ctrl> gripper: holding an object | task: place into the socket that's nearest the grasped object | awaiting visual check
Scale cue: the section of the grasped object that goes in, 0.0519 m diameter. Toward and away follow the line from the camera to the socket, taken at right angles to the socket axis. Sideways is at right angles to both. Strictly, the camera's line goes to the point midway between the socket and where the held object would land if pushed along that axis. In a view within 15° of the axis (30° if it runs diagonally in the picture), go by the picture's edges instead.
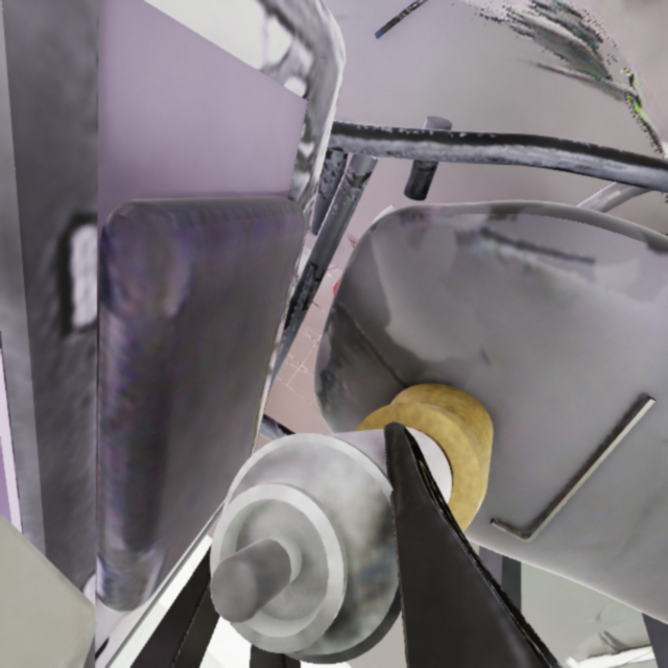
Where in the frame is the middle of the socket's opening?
[407, 473]
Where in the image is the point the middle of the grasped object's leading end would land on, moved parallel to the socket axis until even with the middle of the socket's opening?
[413, 470]
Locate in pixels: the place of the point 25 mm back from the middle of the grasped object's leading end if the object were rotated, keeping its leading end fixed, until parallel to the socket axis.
[385, 483]
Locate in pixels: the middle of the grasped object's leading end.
[401, 476]
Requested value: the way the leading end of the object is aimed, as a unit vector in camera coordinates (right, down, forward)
[0.36, 0.20, 0.91]
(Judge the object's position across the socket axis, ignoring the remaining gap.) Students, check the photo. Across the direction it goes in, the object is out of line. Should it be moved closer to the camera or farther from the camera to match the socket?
Farther
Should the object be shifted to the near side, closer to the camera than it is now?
No
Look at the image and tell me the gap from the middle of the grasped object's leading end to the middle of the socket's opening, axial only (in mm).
24
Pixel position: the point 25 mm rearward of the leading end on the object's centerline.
[390, 483]
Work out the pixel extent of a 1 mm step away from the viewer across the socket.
1.6
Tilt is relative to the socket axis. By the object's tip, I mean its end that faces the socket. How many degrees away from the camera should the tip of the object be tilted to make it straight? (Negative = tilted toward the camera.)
-5°
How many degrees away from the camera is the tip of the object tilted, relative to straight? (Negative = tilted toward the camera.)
5°
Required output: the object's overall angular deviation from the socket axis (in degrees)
6
